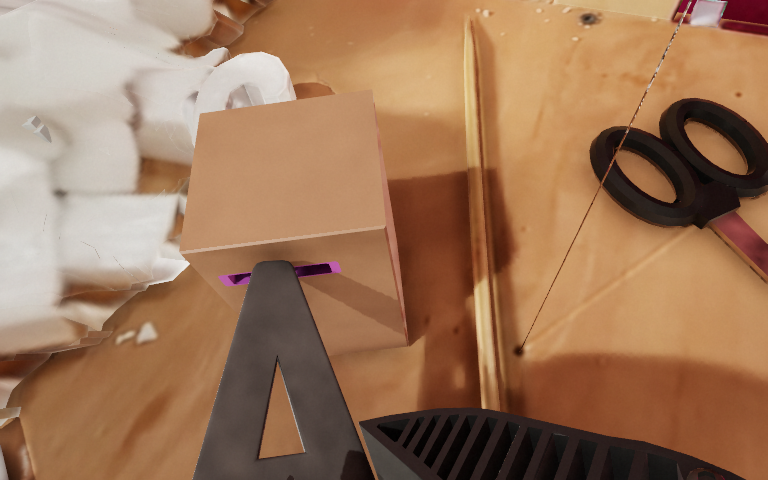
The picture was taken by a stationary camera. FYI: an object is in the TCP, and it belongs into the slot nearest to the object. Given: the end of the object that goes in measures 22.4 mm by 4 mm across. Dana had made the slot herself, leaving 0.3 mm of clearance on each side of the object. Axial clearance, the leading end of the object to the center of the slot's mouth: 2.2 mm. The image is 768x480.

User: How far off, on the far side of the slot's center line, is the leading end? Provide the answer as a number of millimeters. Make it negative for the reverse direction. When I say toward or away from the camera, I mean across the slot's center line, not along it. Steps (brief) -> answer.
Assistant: Leading end at (273, 263), slot at (280, 274)
Gap along the axis ≈ 2.2 mm
Pushed straight in, it lands at (273, 254)
Its miss has a component of 19.6 px nearer to the camera
Scale that way ≈ 2.2 px/mm
Offset = 19.6 / 2.2 = 8.9 mm
Answer: -8.9
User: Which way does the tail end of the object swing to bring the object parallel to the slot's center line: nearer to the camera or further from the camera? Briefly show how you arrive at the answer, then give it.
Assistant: If it were straight, the object would be seen about 61° from end-on
It's seen about 65° from end-on
Its tail end leans 65 - 61 = 4° further from the camera, so its leading end points nearer to the camera
Answer: Nearer
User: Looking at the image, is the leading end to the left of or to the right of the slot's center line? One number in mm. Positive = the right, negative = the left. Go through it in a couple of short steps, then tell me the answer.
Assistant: Leading end at (273, 263), slot at (280, 274)
Gap along the axis ≈ 2.2 mm
Pushed straight in, it lands at (273, 254)
Its miss has a component of 7.4 px to the left
Scale that way ≈ 4.68 px/mm
Offset = 7.4 / 4.68 = 1.6 mm
Answer: -1.6
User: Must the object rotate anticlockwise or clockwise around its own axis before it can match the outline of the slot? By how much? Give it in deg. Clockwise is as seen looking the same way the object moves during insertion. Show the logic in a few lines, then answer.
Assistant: Across its leading end, its midline runs from (253, 264) to (292, 262)
Matched to the slot, that would run from (254, 266) to (292, 260)
So it's rolled about 16° clockwise
Answer: Anticlockwise, 16 degrees
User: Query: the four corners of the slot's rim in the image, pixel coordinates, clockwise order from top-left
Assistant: (226, 275), (328, 263), (332, 272), (234, 284)
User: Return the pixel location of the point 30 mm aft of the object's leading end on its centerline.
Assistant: (280, 413)
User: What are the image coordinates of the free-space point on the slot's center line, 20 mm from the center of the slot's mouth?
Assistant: (278, 360)
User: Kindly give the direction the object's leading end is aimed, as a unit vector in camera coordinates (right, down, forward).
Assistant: [-0.14, -0.88, 0.45]
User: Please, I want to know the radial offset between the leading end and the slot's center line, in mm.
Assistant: 9.1 mm
